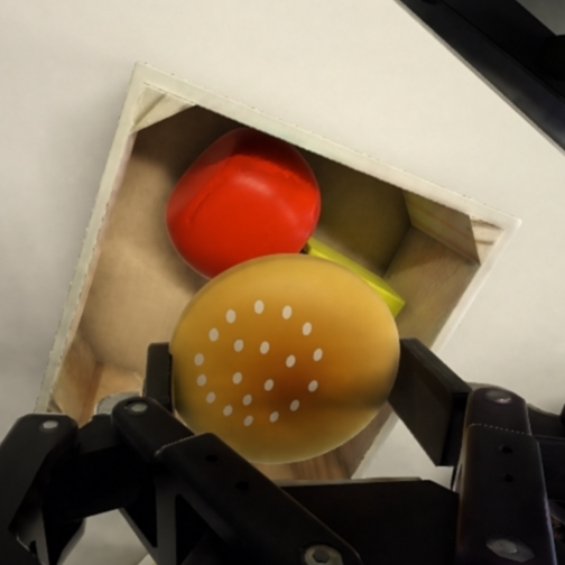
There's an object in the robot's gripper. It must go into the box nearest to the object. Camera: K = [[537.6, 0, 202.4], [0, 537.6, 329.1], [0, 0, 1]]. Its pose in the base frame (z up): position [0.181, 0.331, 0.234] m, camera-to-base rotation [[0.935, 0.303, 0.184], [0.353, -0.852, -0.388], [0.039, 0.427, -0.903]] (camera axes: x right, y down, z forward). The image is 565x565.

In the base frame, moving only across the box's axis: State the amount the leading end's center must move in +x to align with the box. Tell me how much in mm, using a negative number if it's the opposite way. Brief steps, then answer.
Move right ≈ -4.4 mm, along [0.77, 0.64, 0.00]
Move away from the camera ≈ 2.1 mm, along [0.64, -0.77, 0.00]
x: -4.4 × 0.77 + 2.1 × 0.64 = -2.0 mm
Final answer: -2.0
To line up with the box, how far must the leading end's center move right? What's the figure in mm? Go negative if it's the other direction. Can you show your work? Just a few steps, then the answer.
Leading end at (279, 357), box at (256, 333)
Gap along the axis ≈ 24.1 mm
Pushed straight in, it lands at (267, 324)
Its miss has a component of 12.8 px right
Scale that way ≈ 2.89 px/mm
Offset = 12.8 / 2.89 = 4.4 mm
Final answer: -4.4
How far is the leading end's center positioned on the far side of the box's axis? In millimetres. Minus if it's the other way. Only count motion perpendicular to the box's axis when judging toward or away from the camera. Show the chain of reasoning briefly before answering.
Leading end at (279, 357), box at (256, 333)
Gap along the axis ≈ 24.1 mm
Pushed straight in, it lands at (267, 324)
Its miss has a component of 5.5 px toward the camera
Scale that way ≈ 2.57 px/mm
Offset = 5.5 / 2.57 = 2.1 mm
Final answer: -2.1
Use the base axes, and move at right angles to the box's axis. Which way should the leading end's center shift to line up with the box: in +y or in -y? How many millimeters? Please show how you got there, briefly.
Move right ≈ -4.4 mm, along [0.77, 0.64, 0.00]
Move away from the camera ≈ 2.1 mm, along [0.64, -0.77, 0.00]
y: -4.4 × 0.64 + 2.1 × -0.77 = -4.4 mm
Final answer: -y, 4.4 mm
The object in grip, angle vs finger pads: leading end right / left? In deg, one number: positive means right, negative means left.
1
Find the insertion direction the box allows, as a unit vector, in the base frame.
[0.00, 0.00, -1.00]
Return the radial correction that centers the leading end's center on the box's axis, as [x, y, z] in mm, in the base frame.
[-2.1, -4.5, 0.0]
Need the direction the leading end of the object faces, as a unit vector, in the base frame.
[-0.02, 0.02, -1.00]
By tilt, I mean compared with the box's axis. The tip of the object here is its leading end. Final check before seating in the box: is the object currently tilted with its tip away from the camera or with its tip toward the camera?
It is tilted with its tip 2° toward the camera.
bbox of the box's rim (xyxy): [40, 82, 505, 505]
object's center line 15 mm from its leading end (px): (288, 384)
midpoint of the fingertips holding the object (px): (276, 360)
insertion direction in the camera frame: [-0.04, -0.43, 0.90]
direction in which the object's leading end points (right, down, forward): [-0.05, -0.45, 0.89]
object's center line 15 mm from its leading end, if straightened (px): (287, 383)
